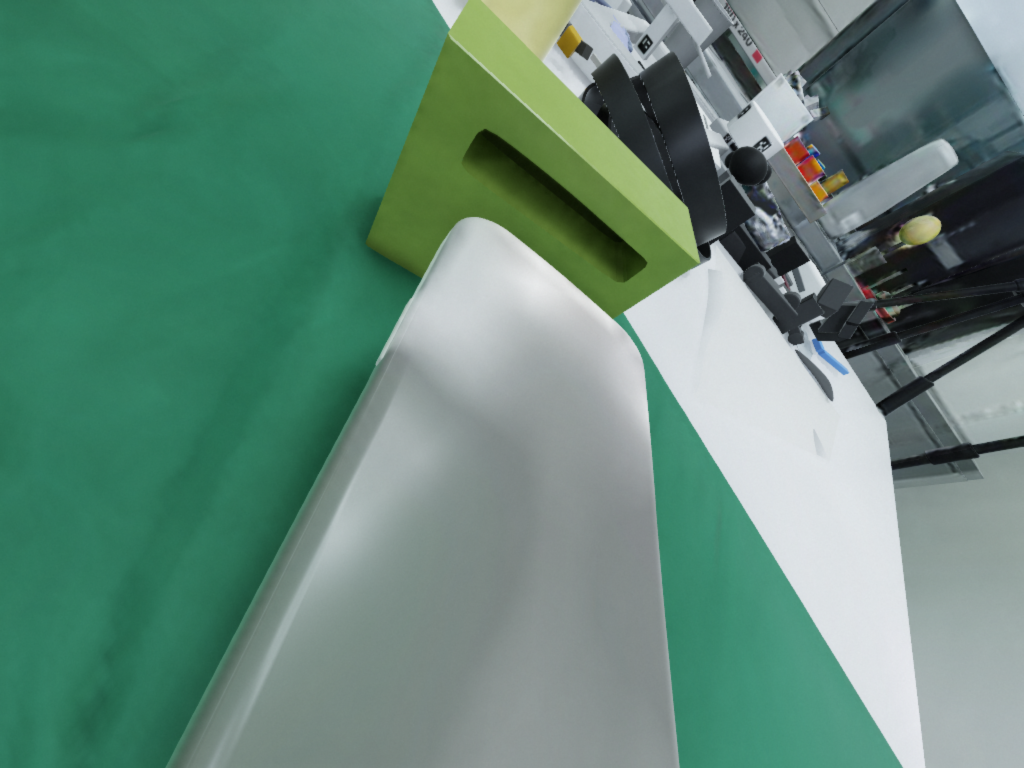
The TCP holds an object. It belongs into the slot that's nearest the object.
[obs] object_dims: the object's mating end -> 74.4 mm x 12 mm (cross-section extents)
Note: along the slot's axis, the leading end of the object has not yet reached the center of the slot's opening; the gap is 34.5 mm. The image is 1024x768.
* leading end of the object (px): (557, 289)
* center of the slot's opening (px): (564, 218)
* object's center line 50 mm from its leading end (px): (541, 423)
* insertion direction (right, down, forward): [0.12, -0.85, 0.51]
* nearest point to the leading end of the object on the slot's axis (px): (559, 285)
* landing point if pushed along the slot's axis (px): (562, 222)
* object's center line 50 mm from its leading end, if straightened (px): (546, 435)

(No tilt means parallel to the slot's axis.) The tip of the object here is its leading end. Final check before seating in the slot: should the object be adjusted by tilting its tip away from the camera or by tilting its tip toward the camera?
It should be adjusted by tilting its tip 6.8° toward the camera.

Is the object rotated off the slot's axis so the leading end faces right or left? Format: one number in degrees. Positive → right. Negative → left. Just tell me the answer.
+1.5

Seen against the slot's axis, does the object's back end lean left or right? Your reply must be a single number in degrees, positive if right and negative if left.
-1.5

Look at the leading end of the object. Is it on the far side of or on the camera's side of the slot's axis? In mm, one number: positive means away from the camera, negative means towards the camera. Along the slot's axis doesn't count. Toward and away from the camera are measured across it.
+1.7

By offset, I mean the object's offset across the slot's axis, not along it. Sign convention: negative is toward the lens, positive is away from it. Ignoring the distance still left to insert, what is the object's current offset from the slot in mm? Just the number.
1.7

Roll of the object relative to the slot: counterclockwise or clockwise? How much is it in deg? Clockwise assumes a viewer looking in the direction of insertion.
clockwise, 2.0 deg
